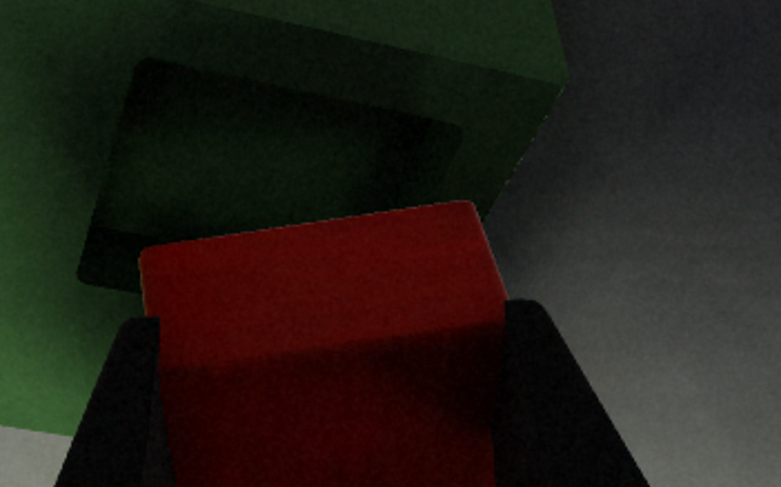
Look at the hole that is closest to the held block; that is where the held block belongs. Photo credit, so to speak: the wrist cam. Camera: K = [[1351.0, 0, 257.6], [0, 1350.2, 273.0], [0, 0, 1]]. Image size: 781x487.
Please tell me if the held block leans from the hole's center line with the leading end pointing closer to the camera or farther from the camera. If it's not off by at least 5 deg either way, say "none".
none

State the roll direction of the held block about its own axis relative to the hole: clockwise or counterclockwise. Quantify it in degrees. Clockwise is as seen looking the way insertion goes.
Counterclockwise, 20 deg

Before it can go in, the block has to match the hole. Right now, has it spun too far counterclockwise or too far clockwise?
counterclockwise

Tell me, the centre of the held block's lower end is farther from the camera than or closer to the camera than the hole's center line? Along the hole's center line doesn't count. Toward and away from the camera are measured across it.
Farther

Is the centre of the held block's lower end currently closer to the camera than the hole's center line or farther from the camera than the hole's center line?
Farther

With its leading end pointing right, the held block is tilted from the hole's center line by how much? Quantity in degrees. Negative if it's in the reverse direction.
-8

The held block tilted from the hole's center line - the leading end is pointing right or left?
Left

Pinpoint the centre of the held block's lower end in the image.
(312, 329)

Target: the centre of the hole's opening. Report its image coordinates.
(260, 209)

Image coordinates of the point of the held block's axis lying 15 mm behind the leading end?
(340, 451)

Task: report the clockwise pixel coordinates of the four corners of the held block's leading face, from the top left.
(135, 244), (475, 193), (459, 400), (173, 445)

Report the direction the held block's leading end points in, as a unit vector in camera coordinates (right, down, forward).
[-0.15, -0.72, 0.68]

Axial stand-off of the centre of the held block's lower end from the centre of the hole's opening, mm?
16 mm

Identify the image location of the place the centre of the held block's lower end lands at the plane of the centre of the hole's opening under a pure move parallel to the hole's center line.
(307, 218)

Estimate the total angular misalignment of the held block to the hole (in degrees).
8 deg
